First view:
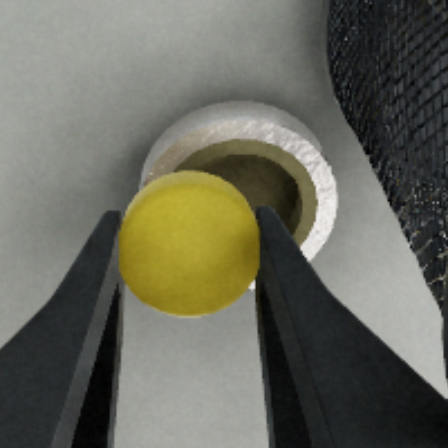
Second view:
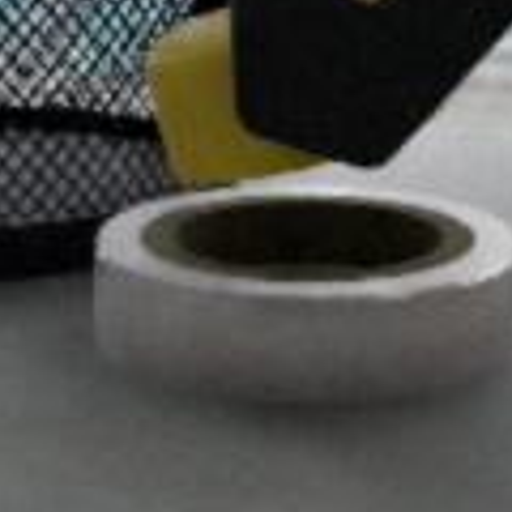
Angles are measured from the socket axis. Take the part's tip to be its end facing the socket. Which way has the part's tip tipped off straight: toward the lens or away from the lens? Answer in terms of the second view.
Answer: Away from the lens, by 2°.
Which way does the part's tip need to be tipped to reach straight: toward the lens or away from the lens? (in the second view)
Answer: Toward the lens, by 2°.
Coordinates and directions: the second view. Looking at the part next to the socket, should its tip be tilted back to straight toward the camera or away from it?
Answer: Its tip should be tilted back toward the camera.
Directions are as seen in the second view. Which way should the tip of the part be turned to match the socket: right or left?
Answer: Left
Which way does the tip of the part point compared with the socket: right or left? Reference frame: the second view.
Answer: Right
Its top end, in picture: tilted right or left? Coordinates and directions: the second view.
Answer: left
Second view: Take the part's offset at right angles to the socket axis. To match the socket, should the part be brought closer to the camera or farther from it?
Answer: Farther
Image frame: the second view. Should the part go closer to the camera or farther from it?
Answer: Farther
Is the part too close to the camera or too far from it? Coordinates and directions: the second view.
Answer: Too close
